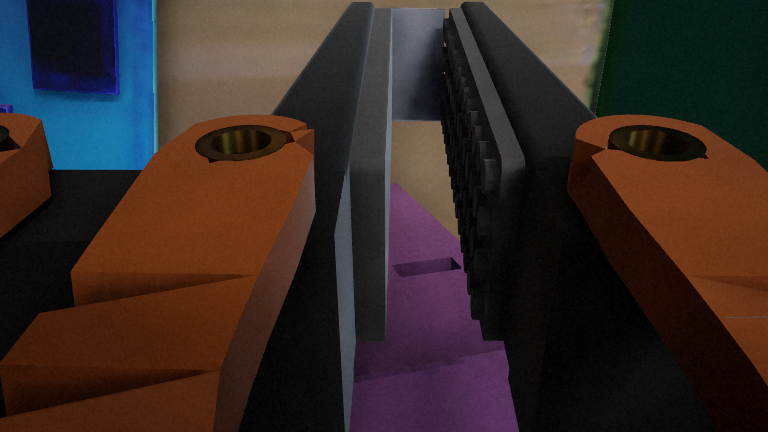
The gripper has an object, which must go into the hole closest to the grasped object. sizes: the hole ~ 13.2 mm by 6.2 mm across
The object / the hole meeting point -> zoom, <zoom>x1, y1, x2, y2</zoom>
<zoom>200, 0, 610, 410</zoom>
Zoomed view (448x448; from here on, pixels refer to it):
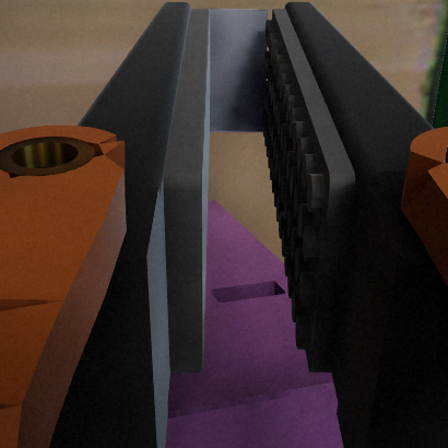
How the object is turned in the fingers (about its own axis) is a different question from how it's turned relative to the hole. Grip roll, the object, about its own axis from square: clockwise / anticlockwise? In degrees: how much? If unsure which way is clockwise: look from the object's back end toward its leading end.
Anticlockwise, 7°
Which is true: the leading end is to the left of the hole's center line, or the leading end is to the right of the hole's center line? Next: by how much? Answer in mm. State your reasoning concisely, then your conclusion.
Leading end at (235, 132), hole at (247, 291)
Gap along the axis ≈ 30.3 mm
Pushed straight in, it lands at (235, 294)
Its miss has a component of 12.4 px to the left
Scale that way ≈ 5.37 px/mm
Offset = 12.4 / 5.37 = 2.3 mm
So: Left, 2.3 mm
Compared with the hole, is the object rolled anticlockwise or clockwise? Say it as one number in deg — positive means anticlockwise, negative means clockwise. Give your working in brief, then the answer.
Across its leading end, its midline runs from (205, 132) to (264, 132)
Matched to the hole, that would run from (206, 132) to (262, 132)
So it's rolled about 10° clockwise
So: -10
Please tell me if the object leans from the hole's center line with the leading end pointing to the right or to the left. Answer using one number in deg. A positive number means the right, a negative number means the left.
-1
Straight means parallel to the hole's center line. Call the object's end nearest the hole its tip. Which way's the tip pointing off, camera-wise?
Toward the camera.
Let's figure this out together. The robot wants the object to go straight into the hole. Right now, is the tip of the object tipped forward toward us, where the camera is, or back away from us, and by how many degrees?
Forward toward us, 10 degrees.
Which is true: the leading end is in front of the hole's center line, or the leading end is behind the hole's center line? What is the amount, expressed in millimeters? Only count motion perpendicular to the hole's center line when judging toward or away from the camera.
In front, 1.5 mm
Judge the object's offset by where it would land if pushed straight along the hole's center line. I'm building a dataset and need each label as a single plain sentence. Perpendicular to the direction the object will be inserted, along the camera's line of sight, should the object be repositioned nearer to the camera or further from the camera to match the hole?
It should be repositioned further from the camera.
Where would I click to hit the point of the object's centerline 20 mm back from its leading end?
(236, 10)
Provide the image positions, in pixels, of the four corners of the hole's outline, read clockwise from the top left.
(209, 289), (274, 280), (287, 293), (219, 303)
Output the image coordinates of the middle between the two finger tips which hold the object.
(236, 74)
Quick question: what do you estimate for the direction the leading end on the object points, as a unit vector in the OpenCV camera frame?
[0.00, 0.99, 0.16]
